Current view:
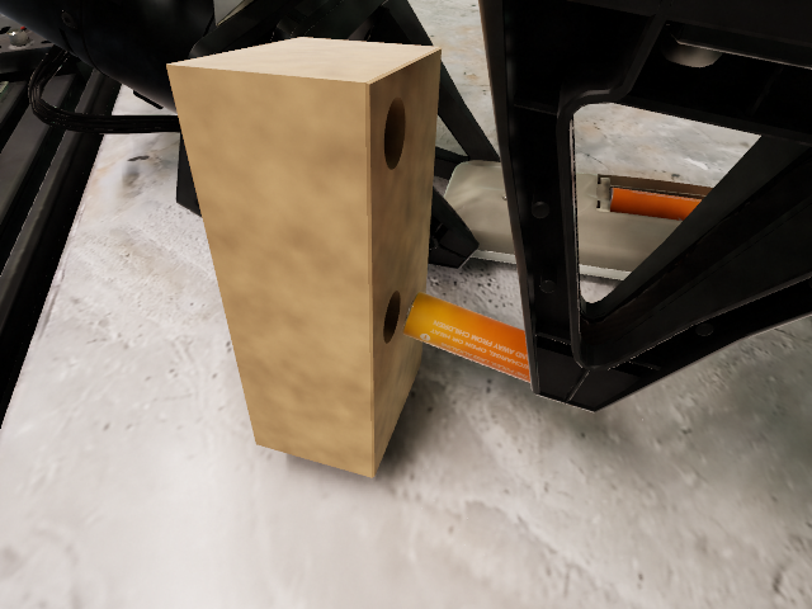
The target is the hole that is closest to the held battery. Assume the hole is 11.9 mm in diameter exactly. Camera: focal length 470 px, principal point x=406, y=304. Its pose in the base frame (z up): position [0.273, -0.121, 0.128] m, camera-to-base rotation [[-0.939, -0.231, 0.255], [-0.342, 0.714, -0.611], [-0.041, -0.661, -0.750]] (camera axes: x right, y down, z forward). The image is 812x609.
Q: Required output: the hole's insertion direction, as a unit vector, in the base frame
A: [1.00, 0.06, 0.00]
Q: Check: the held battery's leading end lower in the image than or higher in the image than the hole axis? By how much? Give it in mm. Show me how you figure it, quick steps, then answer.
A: Leading end at x=408, y=311, hole at x=392, y=316
Gap along the axis ≈ 2.9 mm
Pushed straight in, it lands at x=396, y=309
Its miss has a component of 8.5 px up in the image
Scale that way ≈ 4.49 px/mm
Offset = 8.5 / 4.49 = 1.9 mm
=> higher, 1.9 mm
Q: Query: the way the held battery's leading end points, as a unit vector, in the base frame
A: [0.97, 0.02, 0.22]
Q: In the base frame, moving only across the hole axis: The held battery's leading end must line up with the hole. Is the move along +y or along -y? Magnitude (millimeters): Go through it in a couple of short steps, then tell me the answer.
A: Move down in the image ≈ 1.9 mm, along [-0.04, 0.78, -0.62]
Move farther from the camera ≈ -2.1 mm, along [0.04, -0.62, -0.78]
y: 1.9 × 0.78 + -2.1 × -0.62 = 2.8 mm
=> +y, 2.8 mm
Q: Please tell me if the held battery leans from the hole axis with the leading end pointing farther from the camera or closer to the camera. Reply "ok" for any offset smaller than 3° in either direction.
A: closer
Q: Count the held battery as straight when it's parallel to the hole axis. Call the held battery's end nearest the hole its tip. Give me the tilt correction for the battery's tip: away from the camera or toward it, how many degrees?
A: Away from the camera, 9°
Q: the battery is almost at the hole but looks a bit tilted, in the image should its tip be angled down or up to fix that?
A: its tip should be angled down.
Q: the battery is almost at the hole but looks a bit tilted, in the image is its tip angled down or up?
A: its tip is angled up.
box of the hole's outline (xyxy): [383, 290, 400, 343]
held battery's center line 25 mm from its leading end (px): x=514, y=352
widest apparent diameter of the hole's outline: 54 px
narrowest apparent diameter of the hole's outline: 13 px
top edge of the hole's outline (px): x=397, y=290
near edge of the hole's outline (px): x=385, y=315
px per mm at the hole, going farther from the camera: 1.1
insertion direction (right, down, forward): [-0.96, -0.19, 0.22]
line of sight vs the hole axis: 76°
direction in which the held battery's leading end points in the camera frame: [-0.93, -0.35, 0.07]
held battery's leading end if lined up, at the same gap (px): x=405, y=319
